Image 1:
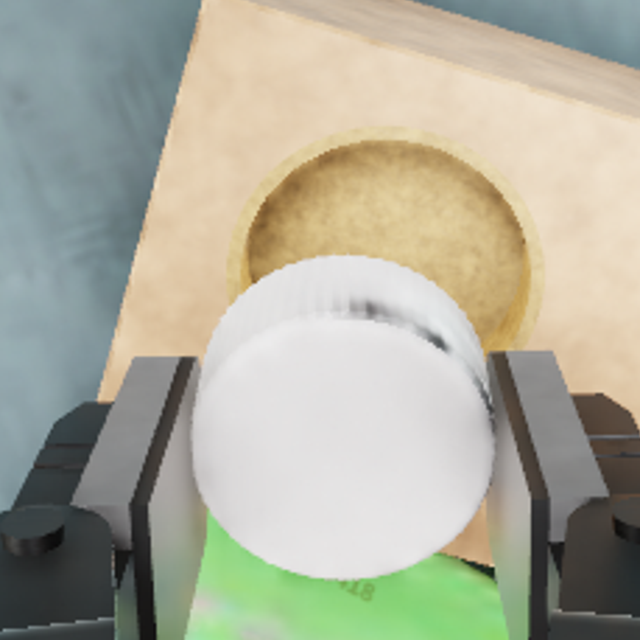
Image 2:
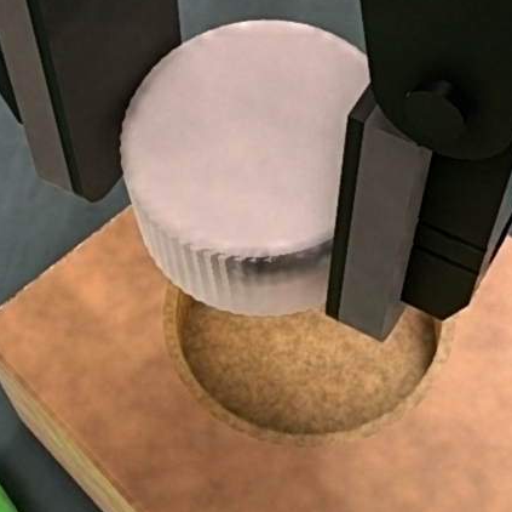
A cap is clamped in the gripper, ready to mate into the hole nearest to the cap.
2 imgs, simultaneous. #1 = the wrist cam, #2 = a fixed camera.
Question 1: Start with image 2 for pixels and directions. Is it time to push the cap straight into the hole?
No. Tilt the cap's rear end 3° further from the camera, pivoting on its leading end. Move the cap 4.6 mm to the right. Then slide it straight in.
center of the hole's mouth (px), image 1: [385, 280]
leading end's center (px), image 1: [344, 380]
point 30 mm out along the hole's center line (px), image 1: [385, 380]
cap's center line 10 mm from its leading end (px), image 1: [344, 426]
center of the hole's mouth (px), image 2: [307, 310]
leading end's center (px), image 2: [267, 202]
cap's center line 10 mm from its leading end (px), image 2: [263, 159]
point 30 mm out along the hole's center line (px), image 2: [305, 193]
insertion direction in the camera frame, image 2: [0.08, 0.49, 0.87]
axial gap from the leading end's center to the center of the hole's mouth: 26.7 mm
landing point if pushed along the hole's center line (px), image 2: [274, 305]
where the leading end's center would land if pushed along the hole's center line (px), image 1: [350, 290]
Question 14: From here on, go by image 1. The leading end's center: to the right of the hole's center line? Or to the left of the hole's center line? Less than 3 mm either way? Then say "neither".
left
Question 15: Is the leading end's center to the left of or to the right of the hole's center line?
left
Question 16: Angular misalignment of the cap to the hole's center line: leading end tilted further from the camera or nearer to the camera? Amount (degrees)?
3° nearer
